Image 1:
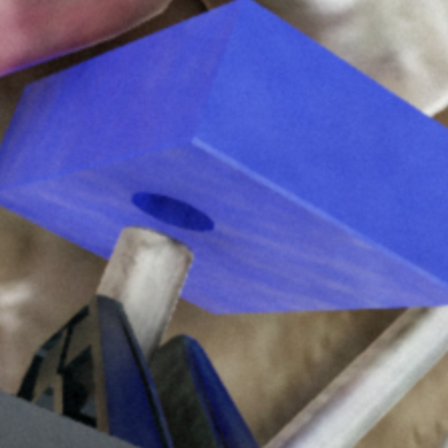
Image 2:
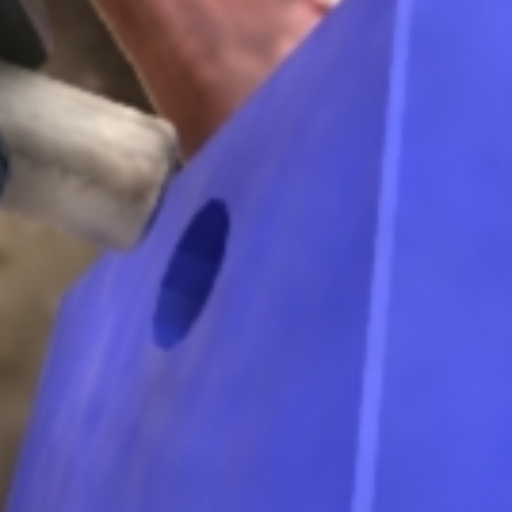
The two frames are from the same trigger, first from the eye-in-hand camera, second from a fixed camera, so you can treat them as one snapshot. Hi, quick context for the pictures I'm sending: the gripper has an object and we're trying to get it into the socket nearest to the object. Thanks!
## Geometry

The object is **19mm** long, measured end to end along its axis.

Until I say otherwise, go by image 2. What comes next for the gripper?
Tilt the object's back end 2° toward the top of the picture and 3° nearer to the camera, pivoting on its leading end. Shift the object 4.4 mm toward the bottom of the picture and 2.2 mm further from the camera. Then slide it straight in.
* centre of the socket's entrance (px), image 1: (172, 212)
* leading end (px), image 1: (160, 238)
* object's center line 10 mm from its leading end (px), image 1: (131, 311)
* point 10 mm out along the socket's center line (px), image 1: (147, 281)
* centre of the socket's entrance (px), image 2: (189, 273)
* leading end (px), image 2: (153, 192)
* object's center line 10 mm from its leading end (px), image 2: (19, 143)
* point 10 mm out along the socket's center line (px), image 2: (63, 222)
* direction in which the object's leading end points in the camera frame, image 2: [0.94, 0.34, 0.05]
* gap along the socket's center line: 5.3 mm
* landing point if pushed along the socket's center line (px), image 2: (221, 220)
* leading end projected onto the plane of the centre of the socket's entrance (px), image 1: (174, 201)
